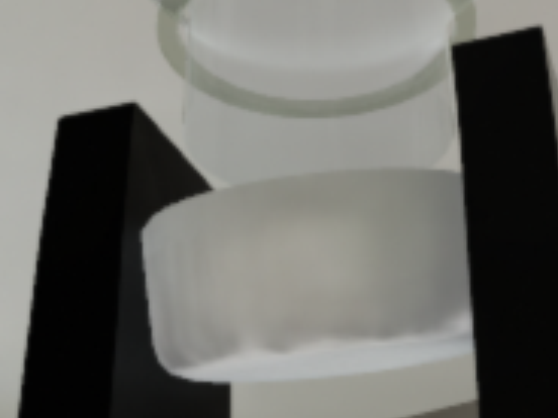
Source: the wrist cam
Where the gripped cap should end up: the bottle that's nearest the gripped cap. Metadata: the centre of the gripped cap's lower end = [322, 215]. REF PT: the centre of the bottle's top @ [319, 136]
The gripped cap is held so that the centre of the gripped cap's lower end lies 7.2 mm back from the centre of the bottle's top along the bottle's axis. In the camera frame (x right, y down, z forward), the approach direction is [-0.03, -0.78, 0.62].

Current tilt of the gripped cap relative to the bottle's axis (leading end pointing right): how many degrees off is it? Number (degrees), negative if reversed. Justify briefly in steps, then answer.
Leading end at [322, 215]
10 mm back along its center line: [336, 340]
If it were straight, that would be at [325, 333]
The difference has a component of 10.6 px right
At about 13.24 px/mm, that's 10.6 / 13.24 = 0.8 mm
Its back end leans asin(0.8 / 10) = 5° that way, so its leading end points left
Final answer: -5
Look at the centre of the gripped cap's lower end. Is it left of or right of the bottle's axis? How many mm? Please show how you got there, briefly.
Leading end at [322, 215], bottle at [319, 136]
Gap along the axis ≈ 7.2 mm
Pushed straight on, it lands at [320, 137]
Its miss has a component of 0.6 px right
Scale that way ≈ 12.25 px/mm
Offset = 0.6 / 12.25 = 0.0 mm
Final answer: 0.0 mm
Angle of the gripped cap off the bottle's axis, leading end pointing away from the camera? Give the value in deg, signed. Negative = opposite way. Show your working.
If it were straight, the gripped cap would be seen about 63° from end-on
It's seen about 78° from end-on
Its back end leans 78 - 63 = 15° away from the camera, so its leading end points towards the camera
Final answer: -15
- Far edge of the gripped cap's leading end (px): [319, 250]
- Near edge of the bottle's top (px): [317, 59]
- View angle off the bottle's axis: 60°
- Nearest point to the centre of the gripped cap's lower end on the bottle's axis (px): [321, 215]
